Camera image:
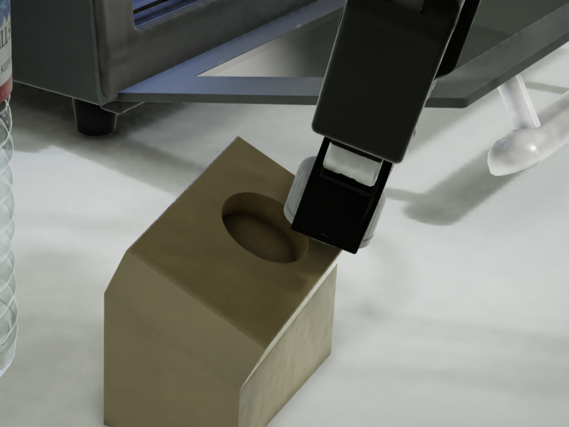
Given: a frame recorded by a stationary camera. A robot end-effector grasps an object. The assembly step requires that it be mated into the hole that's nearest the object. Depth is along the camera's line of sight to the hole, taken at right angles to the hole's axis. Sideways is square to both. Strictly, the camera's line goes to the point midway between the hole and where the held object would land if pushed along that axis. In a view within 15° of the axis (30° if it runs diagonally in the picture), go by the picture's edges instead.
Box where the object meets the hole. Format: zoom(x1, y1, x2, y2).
zoom(160, 70, 480, 390)
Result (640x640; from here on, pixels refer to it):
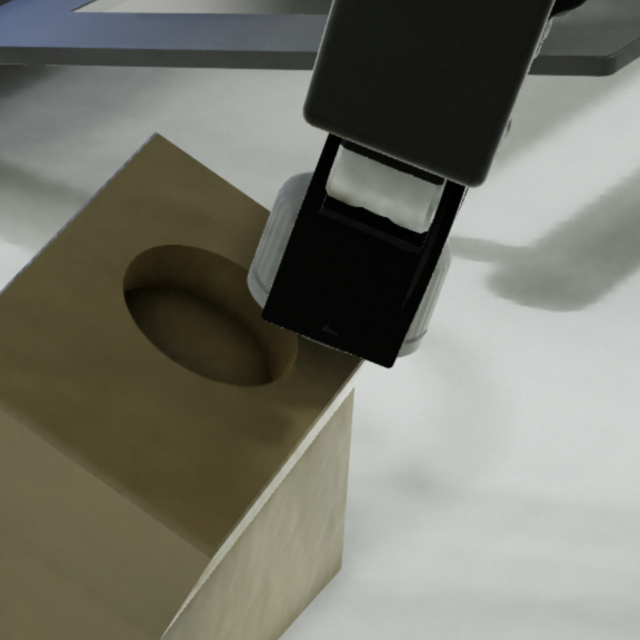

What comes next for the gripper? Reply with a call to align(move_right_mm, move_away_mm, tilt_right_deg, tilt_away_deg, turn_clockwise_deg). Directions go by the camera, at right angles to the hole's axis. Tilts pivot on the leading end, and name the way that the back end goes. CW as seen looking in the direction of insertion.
align(-16.0, -7.0, 10, -12, 0)

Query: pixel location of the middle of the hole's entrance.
(211, 314)

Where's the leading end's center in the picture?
(335, 307)

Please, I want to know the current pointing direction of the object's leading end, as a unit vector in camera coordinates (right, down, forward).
[-0.31, 0.83, 0.46]

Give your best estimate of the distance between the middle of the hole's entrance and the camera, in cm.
50.3 cm

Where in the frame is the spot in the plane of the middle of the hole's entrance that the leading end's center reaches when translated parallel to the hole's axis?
(313, 342)

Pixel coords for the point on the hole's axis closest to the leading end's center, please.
(232, 278)
